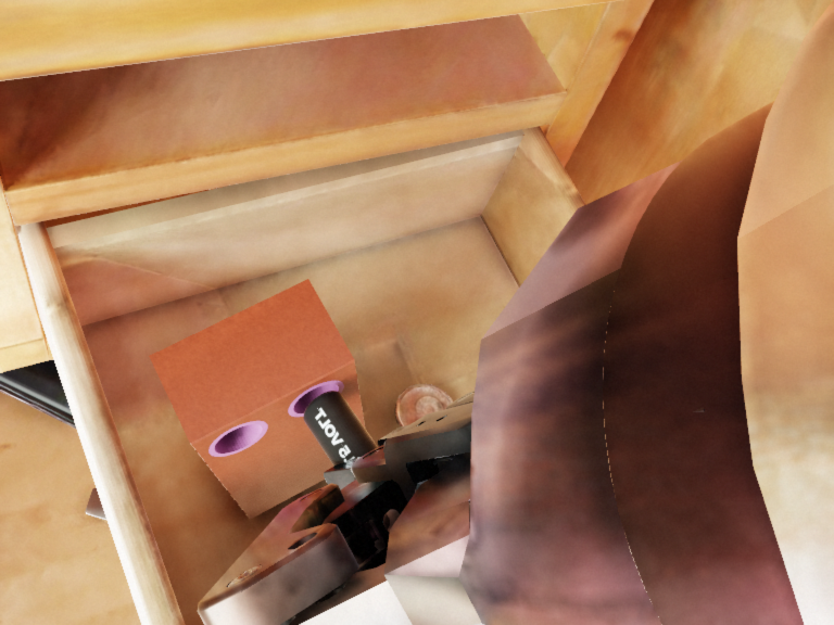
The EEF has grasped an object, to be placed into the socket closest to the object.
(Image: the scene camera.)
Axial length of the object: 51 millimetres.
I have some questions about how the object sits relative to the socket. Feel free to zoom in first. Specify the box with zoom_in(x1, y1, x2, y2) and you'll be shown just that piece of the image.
zoom_in(250, 330, 380, 460)
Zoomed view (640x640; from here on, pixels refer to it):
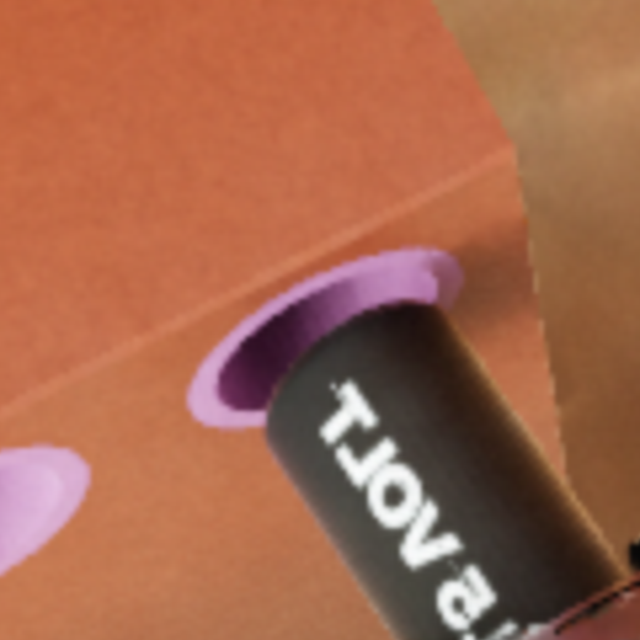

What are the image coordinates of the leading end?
(347, 365)

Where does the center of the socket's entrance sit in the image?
(327, 339)

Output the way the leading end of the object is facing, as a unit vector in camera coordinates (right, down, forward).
[-0.58, -0.72, 0.37]

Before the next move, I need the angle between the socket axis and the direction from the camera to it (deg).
70 degrees

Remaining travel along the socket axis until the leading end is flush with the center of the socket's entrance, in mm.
2 mm

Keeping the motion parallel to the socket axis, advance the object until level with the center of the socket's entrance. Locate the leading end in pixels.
(332, 337)

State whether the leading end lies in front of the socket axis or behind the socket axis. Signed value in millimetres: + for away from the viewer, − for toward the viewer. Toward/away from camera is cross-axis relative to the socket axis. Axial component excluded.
0

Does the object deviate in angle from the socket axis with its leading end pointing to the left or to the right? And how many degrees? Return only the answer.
left, 6 degrees

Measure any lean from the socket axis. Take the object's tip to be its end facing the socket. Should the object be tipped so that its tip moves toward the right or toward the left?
Its tip should move toward the right.
